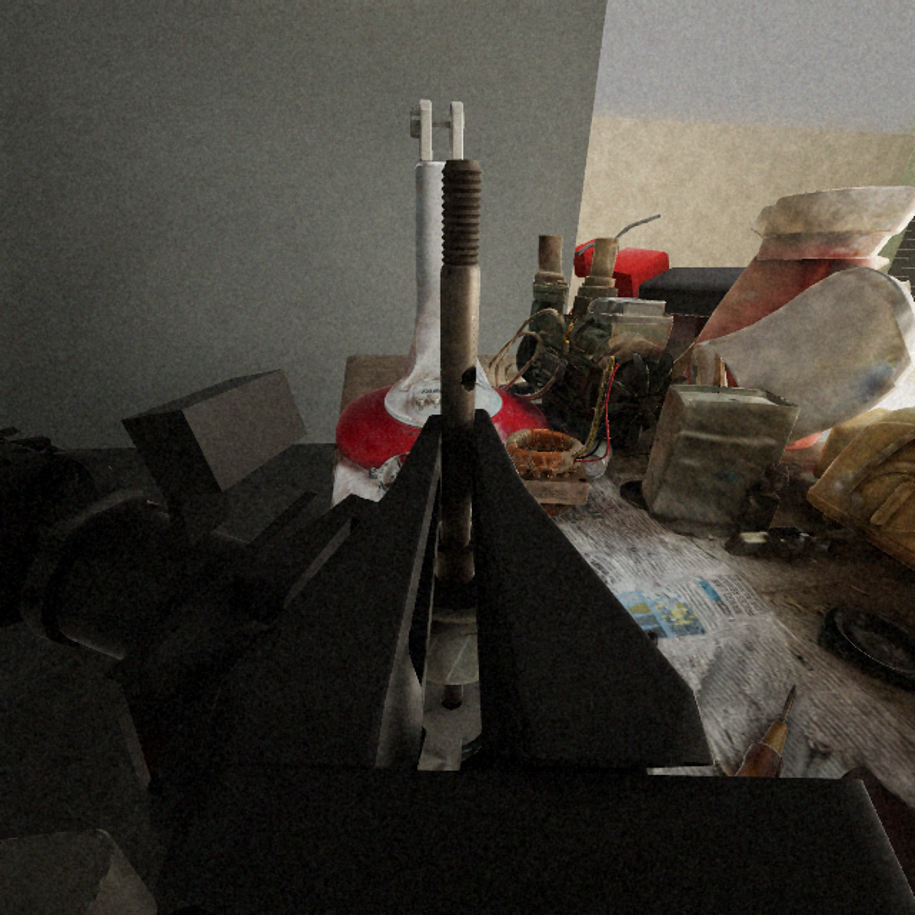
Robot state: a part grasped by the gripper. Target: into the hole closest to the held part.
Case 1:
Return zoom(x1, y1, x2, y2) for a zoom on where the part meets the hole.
zoom(380, 650, 530, 800)
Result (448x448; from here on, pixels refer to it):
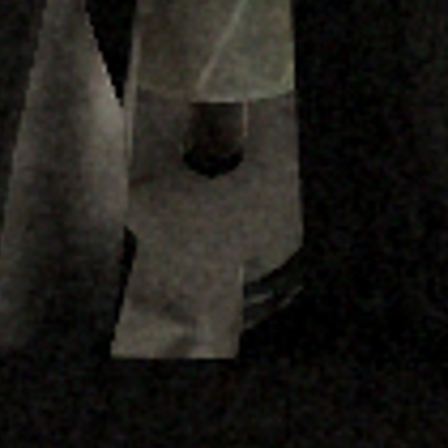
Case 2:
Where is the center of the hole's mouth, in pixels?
[213, 146]
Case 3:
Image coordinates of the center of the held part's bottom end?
[216, 128]
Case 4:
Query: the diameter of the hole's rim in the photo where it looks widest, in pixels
62
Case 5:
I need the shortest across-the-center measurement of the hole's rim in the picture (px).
59
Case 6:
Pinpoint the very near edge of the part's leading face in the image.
[215, 159]
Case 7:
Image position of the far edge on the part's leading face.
[216, 99]
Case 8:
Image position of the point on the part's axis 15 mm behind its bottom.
[217, 58]
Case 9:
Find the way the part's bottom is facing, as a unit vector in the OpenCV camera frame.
[-0.02, 0.87, 0.50]
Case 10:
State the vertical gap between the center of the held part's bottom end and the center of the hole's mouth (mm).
4
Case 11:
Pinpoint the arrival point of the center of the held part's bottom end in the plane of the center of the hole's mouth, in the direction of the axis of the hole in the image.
[215, 150]
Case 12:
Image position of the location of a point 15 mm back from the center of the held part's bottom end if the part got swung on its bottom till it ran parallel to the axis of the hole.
[218, 50]
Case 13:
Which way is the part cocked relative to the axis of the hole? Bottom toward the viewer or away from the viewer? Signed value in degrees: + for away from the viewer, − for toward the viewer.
+4
